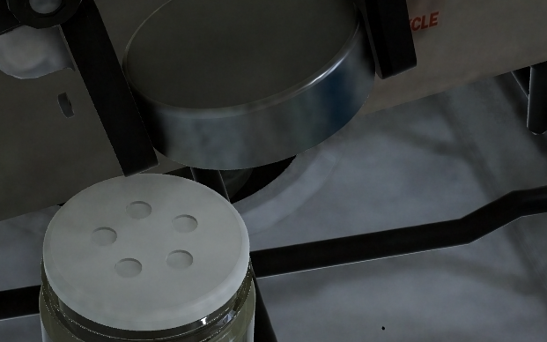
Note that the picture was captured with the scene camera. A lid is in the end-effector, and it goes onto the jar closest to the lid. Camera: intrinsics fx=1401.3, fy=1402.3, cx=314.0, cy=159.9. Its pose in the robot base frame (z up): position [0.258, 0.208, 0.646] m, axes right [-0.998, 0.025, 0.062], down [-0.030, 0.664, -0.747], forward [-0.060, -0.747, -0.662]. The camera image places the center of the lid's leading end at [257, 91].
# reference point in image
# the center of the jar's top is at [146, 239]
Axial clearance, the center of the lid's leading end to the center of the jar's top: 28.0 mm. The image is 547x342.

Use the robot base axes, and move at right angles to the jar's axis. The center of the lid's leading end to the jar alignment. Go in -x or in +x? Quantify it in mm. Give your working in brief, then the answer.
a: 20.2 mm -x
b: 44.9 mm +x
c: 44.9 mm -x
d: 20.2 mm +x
Move right ≈ -20.5 mm, along [-1.00, -0.03, 0.00]
Move away from the camera ≈ -10.7 mm, along [0.03, -1.00, 0.00]
x: -20.5 × -1.0 + -10.7 × 0.03 = 20.2 mm
=> d
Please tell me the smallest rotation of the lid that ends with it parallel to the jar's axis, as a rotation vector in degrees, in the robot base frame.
[-2, -16, 0]
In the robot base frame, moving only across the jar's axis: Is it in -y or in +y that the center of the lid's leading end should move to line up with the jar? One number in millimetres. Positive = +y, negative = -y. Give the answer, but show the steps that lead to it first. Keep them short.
Move right ≈ -20.5 mm, along [-1.00, -0.03, 0.00]
Move away from the camera ≈ -10.7 mm, along [0.03, -1.00, 0.00]
y: -20.5 × -0.03 + -10.7 × -1.0 = 11.3 mm
=> +11.3
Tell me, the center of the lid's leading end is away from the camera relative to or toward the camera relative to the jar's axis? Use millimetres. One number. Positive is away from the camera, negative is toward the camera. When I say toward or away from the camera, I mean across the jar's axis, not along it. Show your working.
Bottom at [257, 91], jar at [146, 239]
Gap along the axis ≈ 28.0 mm
Pushed straight on, it lands at [252, 201]
Its miss has a component of 38.1 px away from the camera
Scale that way ≈ 3.57 px/mm
Offset = 38.1 / 3.57 = 10.7 mm
=> +10.7
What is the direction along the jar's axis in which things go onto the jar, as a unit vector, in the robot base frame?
[0.00, 0.00, -1.00]
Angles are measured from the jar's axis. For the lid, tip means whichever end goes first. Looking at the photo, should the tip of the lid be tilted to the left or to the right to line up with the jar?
To the left.
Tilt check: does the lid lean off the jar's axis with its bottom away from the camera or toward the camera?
toward
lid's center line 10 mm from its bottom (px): [244, 48]
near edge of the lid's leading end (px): [259, 168]
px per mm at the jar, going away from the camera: 3.7
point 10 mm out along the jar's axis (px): [146, 201]
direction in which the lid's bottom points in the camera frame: [0.22, 0.75, 0.62]
